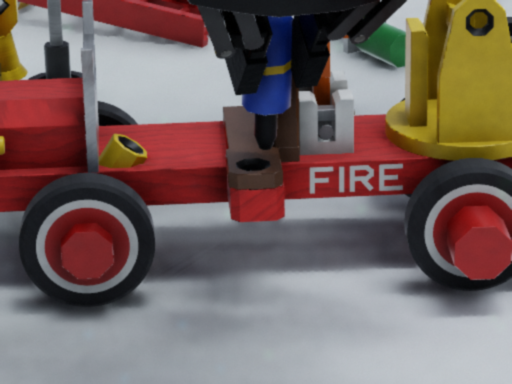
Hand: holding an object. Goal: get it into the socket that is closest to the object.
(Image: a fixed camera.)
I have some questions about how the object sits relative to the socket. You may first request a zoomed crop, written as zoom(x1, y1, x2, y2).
zoom(220, 80, 350, 210)
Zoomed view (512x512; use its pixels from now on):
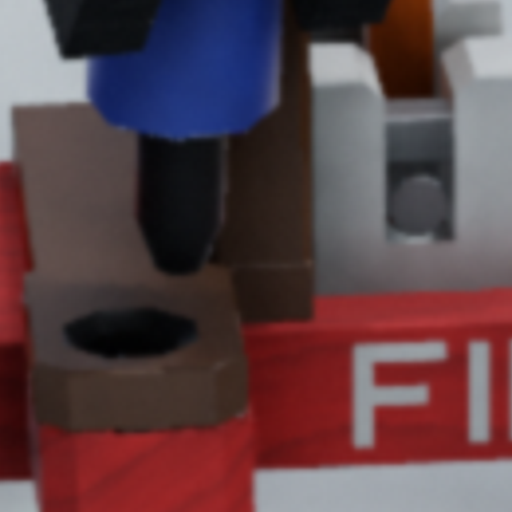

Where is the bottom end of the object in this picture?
[178, 267]

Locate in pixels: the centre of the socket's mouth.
[130, 333]

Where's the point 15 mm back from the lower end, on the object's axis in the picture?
[181, 113]

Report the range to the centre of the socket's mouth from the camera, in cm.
71.0 cm

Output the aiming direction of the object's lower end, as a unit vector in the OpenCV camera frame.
[-0.02, 0.90, 0.43]

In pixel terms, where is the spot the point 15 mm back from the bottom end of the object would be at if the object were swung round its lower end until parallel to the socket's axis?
[175, 110]

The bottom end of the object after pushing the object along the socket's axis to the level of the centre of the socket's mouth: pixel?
[179, 312]

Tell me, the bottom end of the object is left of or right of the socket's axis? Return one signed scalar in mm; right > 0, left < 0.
4.4

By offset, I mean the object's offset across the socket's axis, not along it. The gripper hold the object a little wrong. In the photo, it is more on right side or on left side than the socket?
Right side

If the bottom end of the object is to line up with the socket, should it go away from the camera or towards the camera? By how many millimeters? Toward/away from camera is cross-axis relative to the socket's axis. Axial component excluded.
4.9 mm towards

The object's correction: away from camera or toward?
Toward the camera.

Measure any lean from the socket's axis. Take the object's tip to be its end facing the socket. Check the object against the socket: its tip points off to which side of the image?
Left

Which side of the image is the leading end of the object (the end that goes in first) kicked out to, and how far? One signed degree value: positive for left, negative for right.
2.2°

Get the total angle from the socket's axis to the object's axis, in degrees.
3.6
